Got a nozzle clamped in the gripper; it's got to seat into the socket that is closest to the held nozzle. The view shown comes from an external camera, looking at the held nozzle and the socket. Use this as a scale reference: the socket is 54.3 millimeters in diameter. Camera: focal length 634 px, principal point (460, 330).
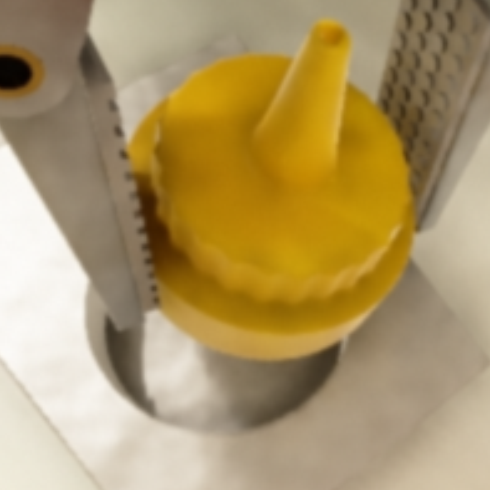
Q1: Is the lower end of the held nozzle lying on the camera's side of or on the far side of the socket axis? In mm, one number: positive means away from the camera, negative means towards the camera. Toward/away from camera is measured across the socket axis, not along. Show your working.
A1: Lower end at (267, 239), socket at (224, 306)
Gap along the axis ≈ 6.4 mm
Pushed straight in, it lands at (267, 249)
Its miss has a component of 52.0 px away from the camera
Scale that way ≈ 4.36 px/mm
Offset = 52.0 / 4.36 = 11.9 mm
Answer: +11.9
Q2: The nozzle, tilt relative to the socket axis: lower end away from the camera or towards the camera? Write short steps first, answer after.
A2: Lower end at (267, 239)
50 mm back along its center line: (311, 102)
If it were straight, that would be at (262, 115)
The difference has a component of 14.0 px away from the camera
At about 6.41 px/mm, that's 14.0 / 6.41 = 2.2 mm
Its top leans asin(2.2 / 50) = 3° that way, so its lower end points towards the camera
Answer: Towards
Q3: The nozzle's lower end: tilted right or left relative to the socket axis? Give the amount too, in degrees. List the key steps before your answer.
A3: Lower end at (267, 239)
50 mm back along its center line: (311, 102)
If it were straight, that would be at (262, 115)
The difference has a component of 51.2 px right
At about 7.13 px/mm, that's 51.2 / 7.13 = 7.2 mm
Its top leans asin(7.2 / 50) = 8° that way, so its lower end points left
Answer: Left, 8 degrees
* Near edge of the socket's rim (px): (242, 430)
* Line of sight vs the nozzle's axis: 25 degrees
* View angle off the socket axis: 15 degrees
